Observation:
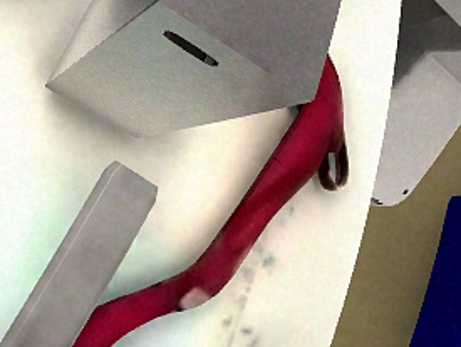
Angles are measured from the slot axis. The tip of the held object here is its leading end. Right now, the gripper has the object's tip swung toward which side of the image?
Right
